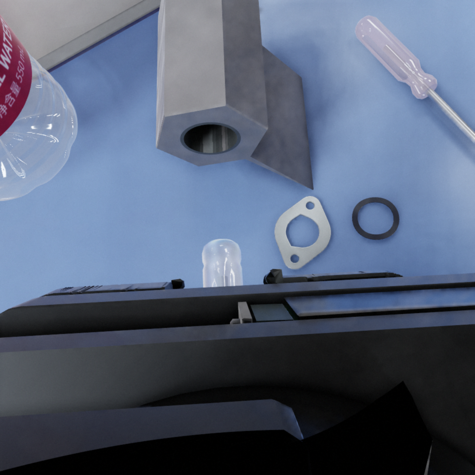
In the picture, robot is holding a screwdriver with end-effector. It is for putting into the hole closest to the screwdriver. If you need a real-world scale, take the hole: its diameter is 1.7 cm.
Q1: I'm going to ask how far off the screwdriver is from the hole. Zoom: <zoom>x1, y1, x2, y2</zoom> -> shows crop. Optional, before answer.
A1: <zoom>90, 80, 300, 290</zoom>
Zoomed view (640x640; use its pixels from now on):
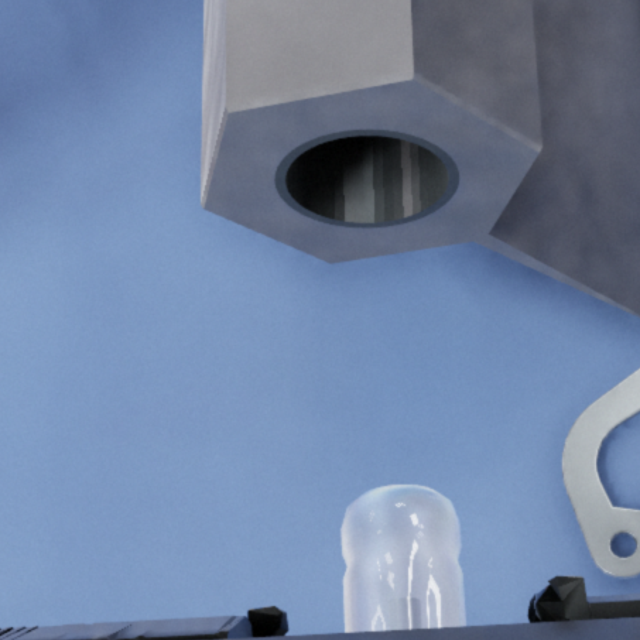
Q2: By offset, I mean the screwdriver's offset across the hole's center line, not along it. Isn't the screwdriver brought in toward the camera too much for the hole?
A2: No
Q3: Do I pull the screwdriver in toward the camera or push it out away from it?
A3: Pull it in toward the camera, 11 mm.
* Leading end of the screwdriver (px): [398, 491]
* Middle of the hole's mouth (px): [367, 181]
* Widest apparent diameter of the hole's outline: 163 px
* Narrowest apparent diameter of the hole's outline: 87 px
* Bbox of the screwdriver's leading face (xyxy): [351, 474, 446, 506]
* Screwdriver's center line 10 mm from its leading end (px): [403, 582]
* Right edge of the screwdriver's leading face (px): [446, 488]
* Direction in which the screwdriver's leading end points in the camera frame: [-0.06, -0.94, 0.34]
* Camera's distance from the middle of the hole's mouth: 15.5 cm
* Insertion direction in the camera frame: [-0.04, -0.94, 0.34]
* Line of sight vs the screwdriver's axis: 70°
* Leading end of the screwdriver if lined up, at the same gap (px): [374, 454]
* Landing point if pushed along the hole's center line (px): [390, 233]
